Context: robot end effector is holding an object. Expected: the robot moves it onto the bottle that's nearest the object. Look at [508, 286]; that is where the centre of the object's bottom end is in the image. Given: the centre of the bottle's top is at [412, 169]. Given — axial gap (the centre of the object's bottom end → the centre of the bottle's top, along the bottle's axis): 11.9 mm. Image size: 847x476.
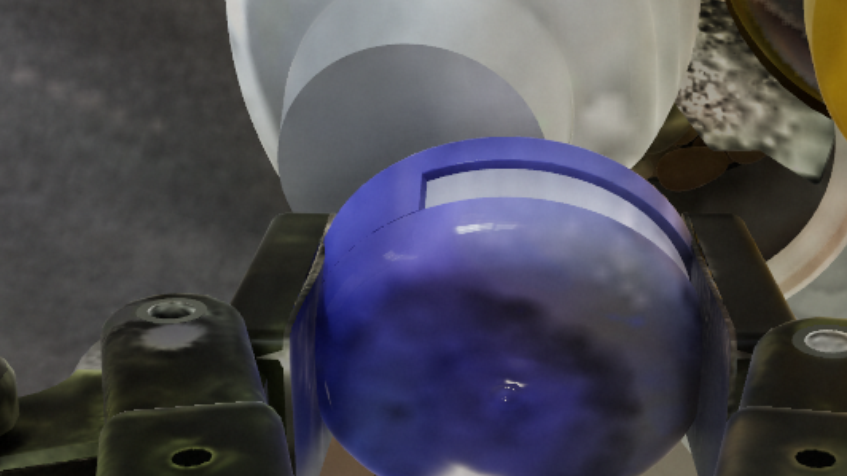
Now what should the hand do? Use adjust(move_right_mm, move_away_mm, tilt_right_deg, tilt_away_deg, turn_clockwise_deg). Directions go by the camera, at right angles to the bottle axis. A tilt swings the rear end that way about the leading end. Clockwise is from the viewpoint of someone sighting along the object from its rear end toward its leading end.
adjust(-12.9, -4.4, -6, -9, 0)
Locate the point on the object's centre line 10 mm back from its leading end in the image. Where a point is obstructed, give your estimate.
[507, 355]
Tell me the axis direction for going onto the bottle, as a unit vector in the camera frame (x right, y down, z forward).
[0.09, -0.43, 0.90]
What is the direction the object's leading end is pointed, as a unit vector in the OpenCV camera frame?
[0.01, -0.58, 0.81]
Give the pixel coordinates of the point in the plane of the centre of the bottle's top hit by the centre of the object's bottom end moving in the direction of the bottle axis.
[517, 227]
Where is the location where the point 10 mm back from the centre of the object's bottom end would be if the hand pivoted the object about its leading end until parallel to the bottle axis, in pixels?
[500, 341]
